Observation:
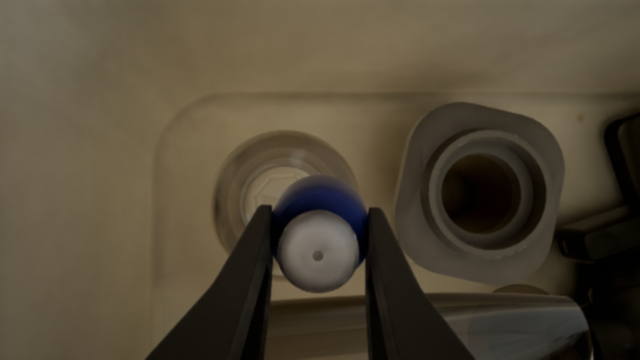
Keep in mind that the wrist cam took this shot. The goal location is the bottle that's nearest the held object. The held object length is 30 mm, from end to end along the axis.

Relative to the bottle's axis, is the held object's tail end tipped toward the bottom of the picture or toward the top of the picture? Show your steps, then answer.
Leading end at (320, 221)
30 mm back along its center line: (318, 255)
If it were straight, that would be at (328, 226)
The difference has a component of 29.8 px toward the bottom of the picture
At about 4.52 px/mm, that's 29.8 / 4.52 = 6.6 mm
Its tail end leans asin(6.6 / 30) = 13° that way, so its leading end points toward the top of the picture
So: down
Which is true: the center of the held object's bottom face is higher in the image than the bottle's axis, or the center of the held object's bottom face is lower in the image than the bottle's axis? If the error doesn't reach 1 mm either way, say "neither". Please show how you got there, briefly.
Leading end at (320, 221), bottle at (285, 206)
Gap along the axis ≈ 3.5 mm
Pushed straight on, it lands at (319, 221)
Its miss has a component of 14.1 px toward the bottom of the picture
Scale that way ≈ 3.53 px/mm
Offset = 14.1 / 3.53 = 4.0 mm
So: lower
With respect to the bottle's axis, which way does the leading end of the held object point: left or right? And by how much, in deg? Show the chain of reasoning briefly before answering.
Leading end at (320, 221)
30 mm back along its center line: (318, 255)
If it were straight, that would be at (328, 226)
The difference has a component of 10.7 px left
At about 4.49 px/mm, that's 10.7 / 4.49 = 2.4 mm
Its tail end leans asin(2.4 / 30) = 5° that way, so its leading end points right
So: right, 5 degrees
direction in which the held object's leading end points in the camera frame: [0.02, -0.18, 0.98]
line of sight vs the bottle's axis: 1 degree
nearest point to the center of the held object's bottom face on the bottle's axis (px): (285, 207)
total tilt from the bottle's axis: 13 degrees
